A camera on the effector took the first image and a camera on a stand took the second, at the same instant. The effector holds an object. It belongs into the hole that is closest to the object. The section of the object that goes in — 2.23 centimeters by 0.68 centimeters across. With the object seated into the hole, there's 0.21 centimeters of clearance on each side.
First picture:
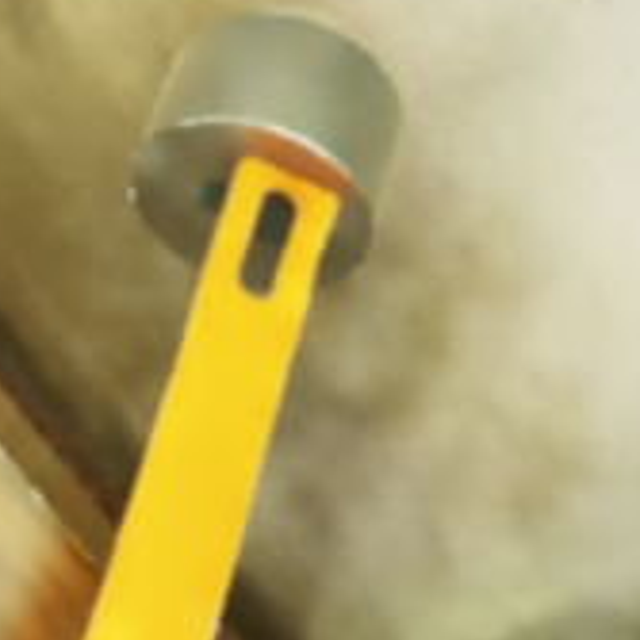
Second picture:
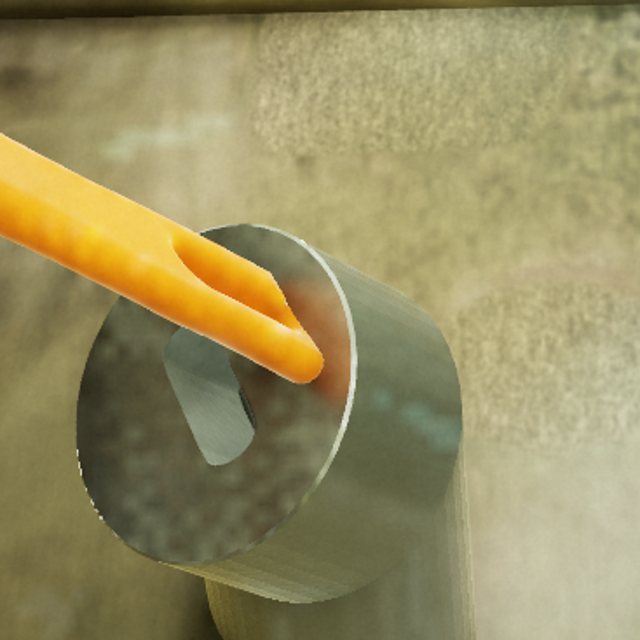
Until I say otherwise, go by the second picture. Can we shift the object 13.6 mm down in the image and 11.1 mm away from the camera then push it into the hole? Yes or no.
No. Roll the object 6° clockwise, as seen from its rear end. Then make that move, and push it straight in.
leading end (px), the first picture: (289, 179)
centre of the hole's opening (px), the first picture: (249, 215)
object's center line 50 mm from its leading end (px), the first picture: (226, 382)
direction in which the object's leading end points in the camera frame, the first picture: [0.28, -0.87, 0.41]
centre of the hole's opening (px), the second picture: (207, 391)
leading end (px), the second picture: (288, 331)
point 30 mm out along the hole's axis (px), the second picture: (85, 339)
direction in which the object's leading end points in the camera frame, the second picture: [0.61, 0.27, 0.75]
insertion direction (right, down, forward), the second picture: [0.62, 0.27, 0.73]
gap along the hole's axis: 1.0 mm
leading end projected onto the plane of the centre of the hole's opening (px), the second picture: (292, 333)
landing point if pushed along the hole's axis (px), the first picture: (290, 175)
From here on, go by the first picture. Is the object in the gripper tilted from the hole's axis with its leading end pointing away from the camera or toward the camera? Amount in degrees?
away, 1°
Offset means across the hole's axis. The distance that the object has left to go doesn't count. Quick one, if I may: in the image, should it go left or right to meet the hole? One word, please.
left
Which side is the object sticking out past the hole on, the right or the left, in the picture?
right
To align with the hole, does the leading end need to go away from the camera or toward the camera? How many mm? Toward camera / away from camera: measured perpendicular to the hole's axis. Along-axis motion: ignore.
away, 16.6 mm
